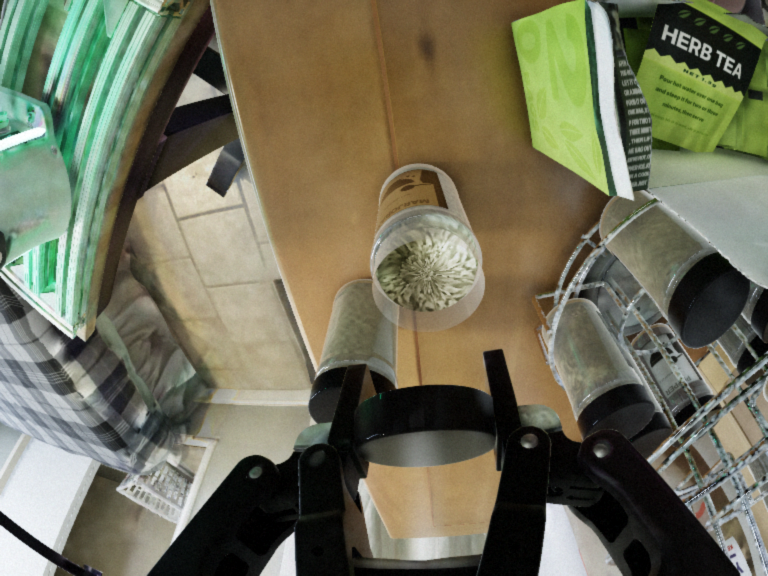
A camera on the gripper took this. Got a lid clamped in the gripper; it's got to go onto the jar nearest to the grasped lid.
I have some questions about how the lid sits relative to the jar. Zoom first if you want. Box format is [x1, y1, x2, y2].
[210, 160, 580, 530]
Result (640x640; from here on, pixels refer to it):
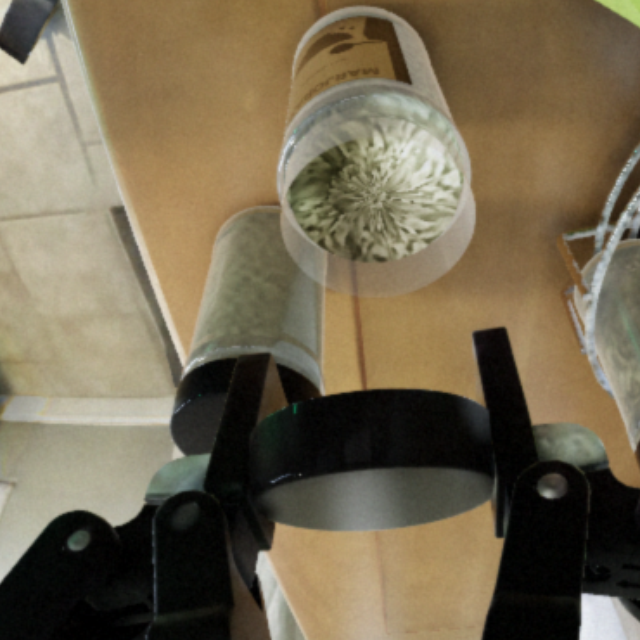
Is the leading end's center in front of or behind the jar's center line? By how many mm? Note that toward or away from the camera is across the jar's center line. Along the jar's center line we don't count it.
behind, 23 mm
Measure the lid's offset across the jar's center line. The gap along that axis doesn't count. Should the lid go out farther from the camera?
No
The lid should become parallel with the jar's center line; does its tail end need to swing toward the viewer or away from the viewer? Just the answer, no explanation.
toward
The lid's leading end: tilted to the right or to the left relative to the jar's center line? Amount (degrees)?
left, 1 deg
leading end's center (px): (372, 439)
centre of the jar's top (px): (375, 195)
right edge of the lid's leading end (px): (491, 426)
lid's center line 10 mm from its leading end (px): (375, 491)
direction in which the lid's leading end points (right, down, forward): [-0.01, -0.75, 0.66]
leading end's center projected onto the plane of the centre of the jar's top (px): (364, 276)
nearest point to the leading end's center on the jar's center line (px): (391, 356)
